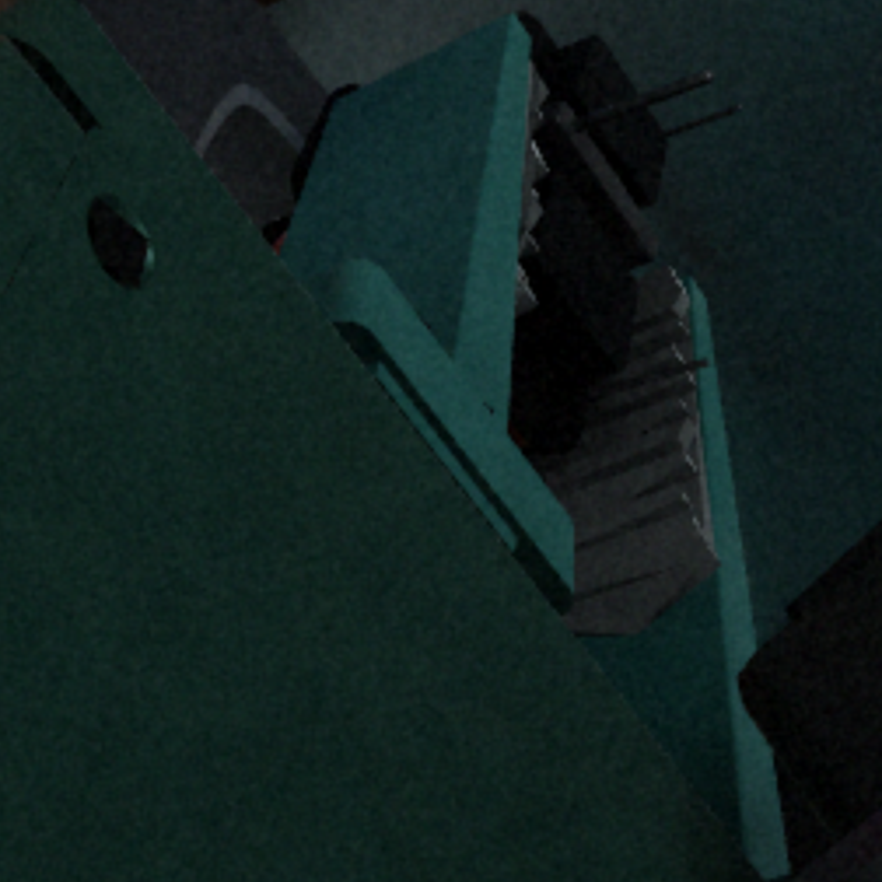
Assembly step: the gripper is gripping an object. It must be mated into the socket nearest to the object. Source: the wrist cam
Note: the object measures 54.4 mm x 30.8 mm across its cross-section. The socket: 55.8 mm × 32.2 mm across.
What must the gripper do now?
Shift the object 1.8 mm up in the image and 3.0 mm toward the camera. Then guide it straight in.

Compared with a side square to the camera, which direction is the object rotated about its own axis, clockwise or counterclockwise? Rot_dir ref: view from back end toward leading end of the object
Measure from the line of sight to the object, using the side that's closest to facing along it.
Counterclockwise
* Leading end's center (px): (345, 282)
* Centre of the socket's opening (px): (249, 303)
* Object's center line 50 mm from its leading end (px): (702, 155)

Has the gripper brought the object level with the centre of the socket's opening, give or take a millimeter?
No
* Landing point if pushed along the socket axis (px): (267, 311)
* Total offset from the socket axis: 3.5 mm
